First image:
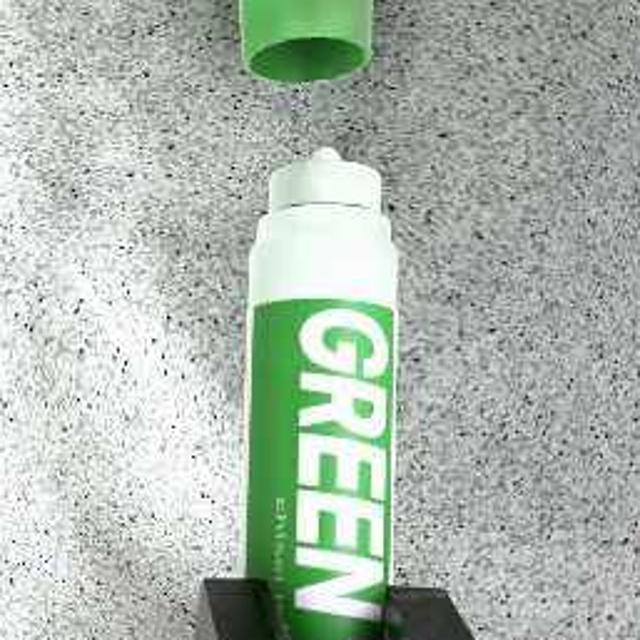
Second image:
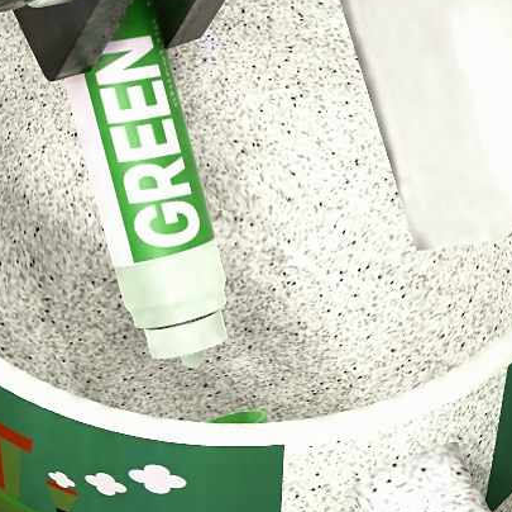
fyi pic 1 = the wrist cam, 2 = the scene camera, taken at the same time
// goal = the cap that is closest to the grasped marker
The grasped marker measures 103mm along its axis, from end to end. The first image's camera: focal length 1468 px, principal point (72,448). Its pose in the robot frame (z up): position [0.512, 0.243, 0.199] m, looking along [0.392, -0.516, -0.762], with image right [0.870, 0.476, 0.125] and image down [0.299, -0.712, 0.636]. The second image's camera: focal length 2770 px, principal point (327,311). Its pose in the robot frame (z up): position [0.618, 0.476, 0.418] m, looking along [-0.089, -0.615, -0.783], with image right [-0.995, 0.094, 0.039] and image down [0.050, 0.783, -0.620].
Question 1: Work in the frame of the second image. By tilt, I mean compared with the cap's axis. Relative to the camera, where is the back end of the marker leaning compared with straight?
Away from the camera
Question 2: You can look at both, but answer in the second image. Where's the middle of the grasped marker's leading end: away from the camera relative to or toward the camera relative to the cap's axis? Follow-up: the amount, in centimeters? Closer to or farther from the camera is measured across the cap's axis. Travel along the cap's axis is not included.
toward, 0.12 cm
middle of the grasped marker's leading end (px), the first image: (325,148)
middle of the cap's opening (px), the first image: (306,60)
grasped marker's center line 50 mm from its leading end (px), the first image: (315,552)
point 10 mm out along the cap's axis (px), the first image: (309,137)
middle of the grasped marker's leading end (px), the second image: (195,367)
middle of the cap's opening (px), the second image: (222,426)
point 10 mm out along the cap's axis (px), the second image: (205,372)
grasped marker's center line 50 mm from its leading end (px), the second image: (120,83)
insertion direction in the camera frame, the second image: [0.29, 0.94, 0.20]
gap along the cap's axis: 1.16 cm
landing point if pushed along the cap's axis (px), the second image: (215,430)
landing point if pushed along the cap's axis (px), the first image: (322,58)
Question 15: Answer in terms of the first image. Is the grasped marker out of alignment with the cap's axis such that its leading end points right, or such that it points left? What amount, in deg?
right, 3°
